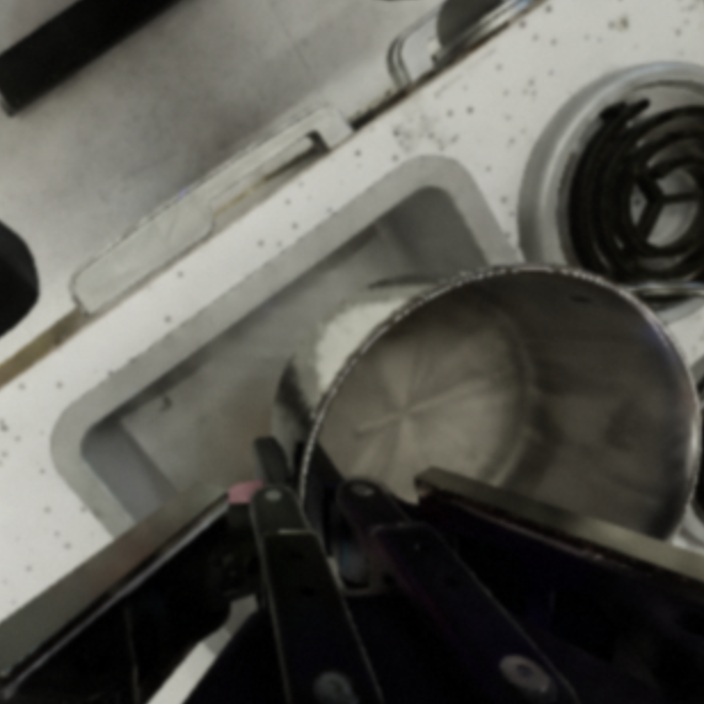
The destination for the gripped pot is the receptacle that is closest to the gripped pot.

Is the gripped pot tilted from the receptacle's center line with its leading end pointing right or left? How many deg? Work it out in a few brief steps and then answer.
Leading end at x=401, y=412
50 mm back along its center line: x=481, y=464
If it were straight, that would be at x=481, y=463
The difference has a component of 0.5 px right
At about 2.92 px/mm, that's 0.5 / 2.92 = 0.2 mm
Its tail end leans asin(0.2 / 50) = 0° that way
So: 0°
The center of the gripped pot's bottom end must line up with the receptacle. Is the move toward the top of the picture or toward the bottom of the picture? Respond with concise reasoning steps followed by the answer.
Leading end at x=401, y=412, receptacle at x=336, y=430
Gap along the axis ≈ 47.5 mm
Pushed straight in, it lands at x=355, y=381
Its miss has a component of 47.9 px toward the top of the picture
Scale that way ≈ 1.85 px/mm
Offset = 47.9 / 1.85 = 25.9 mm
So: Down
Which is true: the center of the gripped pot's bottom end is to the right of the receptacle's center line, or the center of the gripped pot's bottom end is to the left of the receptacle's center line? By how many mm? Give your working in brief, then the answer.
Leading end at x=401, y=412, receptacle at x=336, y=430
Gap along the axis ≈ 47.5 mm
Pushed straight in, it lands at x=355, y=381
Its miss has a component of 16.1 px right
Scale that way ≈ 1.85 px/mm
Offset = 16.1 / 1.85 = 8.7 mm
So: 8.7 mm right
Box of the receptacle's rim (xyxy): [66, 173, 577, 657]
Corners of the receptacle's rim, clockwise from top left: x=66, y=443, x=437, y=173, x=577, y=418, x=247, y=657
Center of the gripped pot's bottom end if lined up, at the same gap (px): x=378, y=471
